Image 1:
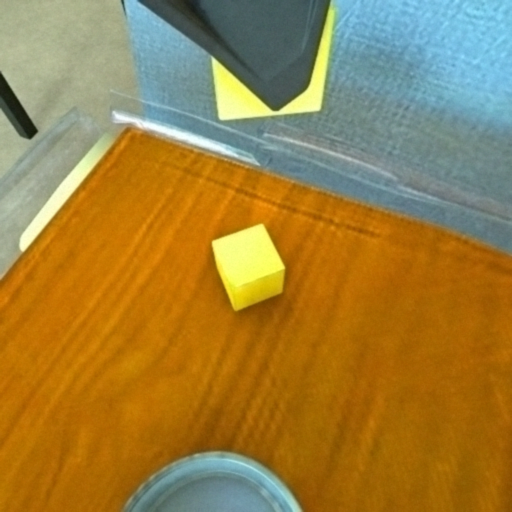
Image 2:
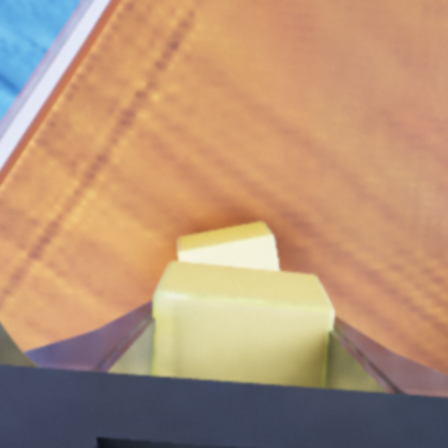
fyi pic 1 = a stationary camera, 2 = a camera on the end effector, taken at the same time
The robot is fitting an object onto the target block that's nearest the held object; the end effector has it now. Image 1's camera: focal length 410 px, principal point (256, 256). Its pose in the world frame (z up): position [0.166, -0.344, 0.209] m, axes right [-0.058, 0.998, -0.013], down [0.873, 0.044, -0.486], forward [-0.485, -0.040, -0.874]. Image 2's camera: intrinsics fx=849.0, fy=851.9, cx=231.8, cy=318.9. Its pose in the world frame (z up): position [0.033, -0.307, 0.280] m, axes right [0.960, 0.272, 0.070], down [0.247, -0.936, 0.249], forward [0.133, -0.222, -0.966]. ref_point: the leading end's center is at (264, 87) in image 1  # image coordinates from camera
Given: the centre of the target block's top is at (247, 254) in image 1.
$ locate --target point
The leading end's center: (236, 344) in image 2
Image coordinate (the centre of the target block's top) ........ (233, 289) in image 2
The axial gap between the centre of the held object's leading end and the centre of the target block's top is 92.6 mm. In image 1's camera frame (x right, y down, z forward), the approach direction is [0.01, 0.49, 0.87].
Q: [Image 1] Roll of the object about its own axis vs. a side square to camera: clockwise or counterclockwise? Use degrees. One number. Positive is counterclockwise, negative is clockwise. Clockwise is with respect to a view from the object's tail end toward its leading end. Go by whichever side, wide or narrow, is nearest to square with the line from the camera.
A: 9
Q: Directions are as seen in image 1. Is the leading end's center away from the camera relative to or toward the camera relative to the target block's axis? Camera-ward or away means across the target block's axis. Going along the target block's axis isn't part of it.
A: away
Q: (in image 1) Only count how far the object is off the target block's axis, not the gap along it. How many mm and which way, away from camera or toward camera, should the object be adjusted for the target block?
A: 8 mm toward the camera.
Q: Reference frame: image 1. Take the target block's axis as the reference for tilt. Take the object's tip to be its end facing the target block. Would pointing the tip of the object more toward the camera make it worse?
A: Yes
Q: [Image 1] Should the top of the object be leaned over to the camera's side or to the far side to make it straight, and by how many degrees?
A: To the camera's side, 4 degrees.
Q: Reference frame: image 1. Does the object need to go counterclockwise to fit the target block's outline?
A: Yes
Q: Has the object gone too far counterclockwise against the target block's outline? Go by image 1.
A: No
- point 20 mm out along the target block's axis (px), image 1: (246, 232)
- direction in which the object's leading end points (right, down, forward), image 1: [0.01, 0.55, 0.83]
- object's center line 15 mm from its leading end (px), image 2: (237, 366)
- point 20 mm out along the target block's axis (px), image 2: (239, 304)
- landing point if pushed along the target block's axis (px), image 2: (213, 258)
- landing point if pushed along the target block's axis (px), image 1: (263, 240)
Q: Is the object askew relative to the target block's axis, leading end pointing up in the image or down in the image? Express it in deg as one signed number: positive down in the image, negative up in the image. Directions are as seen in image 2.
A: 1
